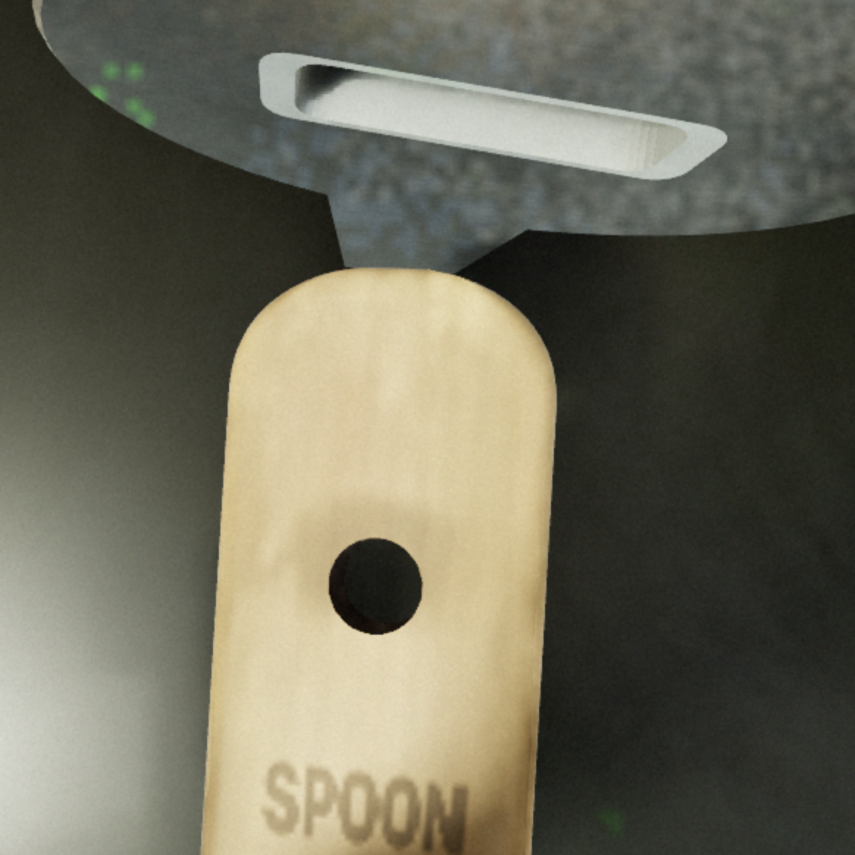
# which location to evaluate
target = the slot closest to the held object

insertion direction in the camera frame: [0.16, -0.98, 0.06]
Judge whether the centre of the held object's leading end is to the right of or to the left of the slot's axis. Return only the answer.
left
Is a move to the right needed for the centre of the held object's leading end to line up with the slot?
yes
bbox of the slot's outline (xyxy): [293, 59, 699, 174]
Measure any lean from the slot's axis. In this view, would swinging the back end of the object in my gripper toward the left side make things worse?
No
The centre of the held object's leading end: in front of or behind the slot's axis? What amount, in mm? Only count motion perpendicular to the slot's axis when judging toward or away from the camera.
in front, 1 mm
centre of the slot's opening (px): [483, 121]
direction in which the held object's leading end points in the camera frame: [0.06, -1.00, 0.05]
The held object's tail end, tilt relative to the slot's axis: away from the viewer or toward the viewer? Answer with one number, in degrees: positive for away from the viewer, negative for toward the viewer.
+1
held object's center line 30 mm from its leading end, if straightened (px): [327, 713]
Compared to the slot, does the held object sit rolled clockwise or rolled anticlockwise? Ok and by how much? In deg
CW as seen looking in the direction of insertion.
anticlockwise, 12°
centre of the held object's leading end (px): [399, 273]
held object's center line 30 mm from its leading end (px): [372, 717]
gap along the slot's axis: 12 mm
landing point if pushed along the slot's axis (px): [425, 107]
